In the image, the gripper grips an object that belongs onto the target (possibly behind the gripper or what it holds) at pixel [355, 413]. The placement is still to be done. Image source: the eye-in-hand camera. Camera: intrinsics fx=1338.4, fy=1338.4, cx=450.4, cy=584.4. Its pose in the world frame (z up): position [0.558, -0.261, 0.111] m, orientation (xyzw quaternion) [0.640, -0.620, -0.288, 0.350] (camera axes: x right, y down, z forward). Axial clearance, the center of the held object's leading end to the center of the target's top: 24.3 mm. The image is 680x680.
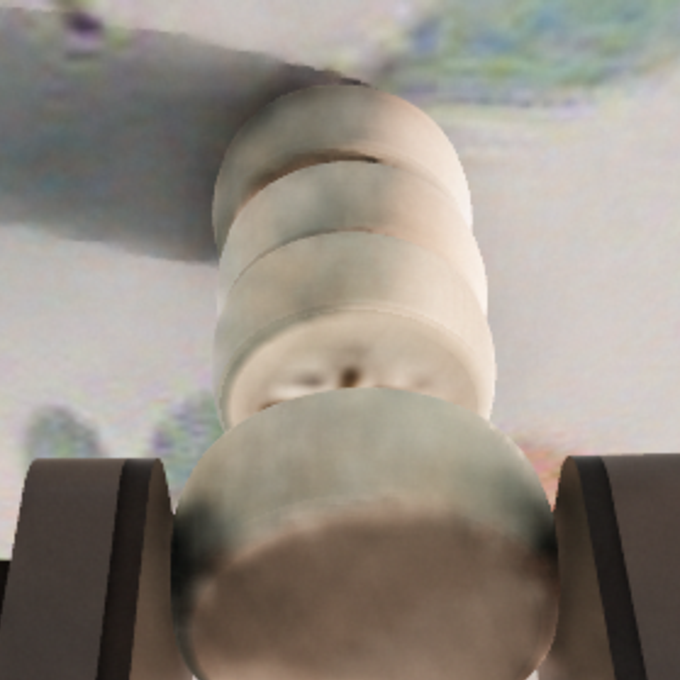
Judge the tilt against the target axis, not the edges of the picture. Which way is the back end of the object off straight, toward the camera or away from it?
Toward the camera, by 4°.
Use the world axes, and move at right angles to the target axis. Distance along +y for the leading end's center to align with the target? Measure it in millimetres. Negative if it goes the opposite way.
0
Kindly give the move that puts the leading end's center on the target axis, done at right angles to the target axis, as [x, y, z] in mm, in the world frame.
[-15.7, -0.2, 0.0]
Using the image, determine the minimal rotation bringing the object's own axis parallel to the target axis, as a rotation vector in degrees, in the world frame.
[0, -4, 0]
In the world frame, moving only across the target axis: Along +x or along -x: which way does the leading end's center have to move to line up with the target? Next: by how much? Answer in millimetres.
16 mm -x
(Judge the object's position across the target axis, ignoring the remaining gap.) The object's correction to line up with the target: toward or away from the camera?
Away
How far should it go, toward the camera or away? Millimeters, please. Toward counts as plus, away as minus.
-16 mm
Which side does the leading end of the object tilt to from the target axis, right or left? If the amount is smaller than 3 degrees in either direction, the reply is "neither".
neither
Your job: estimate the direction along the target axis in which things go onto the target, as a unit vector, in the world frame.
[0.00, 0.00, -1.00]
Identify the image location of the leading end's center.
(363, 517)
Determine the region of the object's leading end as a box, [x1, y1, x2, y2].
[177, 377, 544, 631]
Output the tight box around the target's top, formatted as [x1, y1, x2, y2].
[216, 308, 493, 502]
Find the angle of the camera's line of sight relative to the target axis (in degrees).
46
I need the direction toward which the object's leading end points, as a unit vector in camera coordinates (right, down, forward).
[-0.07, -0.76, 0.65]
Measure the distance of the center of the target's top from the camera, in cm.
11.6 cm
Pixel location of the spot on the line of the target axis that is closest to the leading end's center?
(363, 649)
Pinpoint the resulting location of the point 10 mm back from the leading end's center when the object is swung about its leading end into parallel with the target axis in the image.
(367, 643)
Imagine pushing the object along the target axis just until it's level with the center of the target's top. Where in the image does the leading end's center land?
(354, 270)
